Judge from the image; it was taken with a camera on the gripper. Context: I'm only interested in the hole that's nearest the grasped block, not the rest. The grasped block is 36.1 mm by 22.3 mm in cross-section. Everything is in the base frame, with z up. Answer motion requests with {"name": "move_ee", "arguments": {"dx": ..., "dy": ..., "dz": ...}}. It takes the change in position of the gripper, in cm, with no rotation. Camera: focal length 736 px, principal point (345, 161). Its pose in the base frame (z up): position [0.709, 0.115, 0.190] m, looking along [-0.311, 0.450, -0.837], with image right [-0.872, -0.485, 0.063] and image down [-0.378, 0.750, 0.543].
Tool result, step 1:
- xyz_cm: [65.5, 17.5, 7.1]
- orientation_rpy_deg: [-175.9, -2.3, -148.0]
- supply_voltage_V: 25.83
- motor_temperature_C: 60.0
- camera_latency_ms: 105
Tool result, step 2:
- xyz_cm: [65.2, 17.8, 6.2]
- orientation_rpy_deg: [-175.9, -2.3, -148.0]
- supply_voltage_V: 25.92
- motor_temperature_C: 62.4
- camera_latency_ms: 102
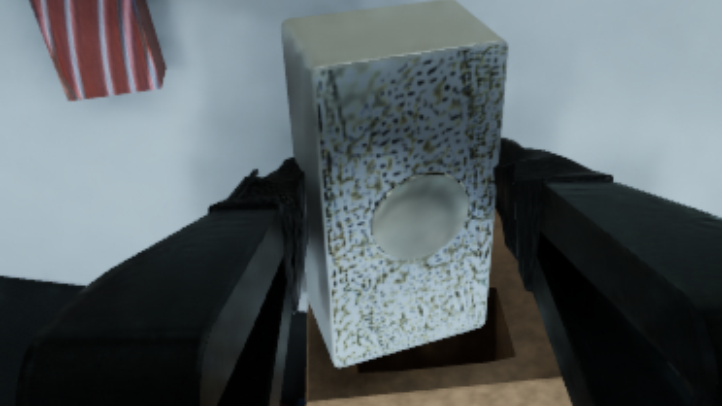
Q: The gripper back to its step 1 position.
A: {"name": "move_ee", "arguments": {"dx": 0.3, "dy": -0.3, "dz": 0.9}}

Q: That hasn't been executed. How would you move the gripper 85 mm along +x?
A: {"name": "move_ee", "arguments": {"dx": 8.5, "dy": 0.0, "dz": 0.0}}
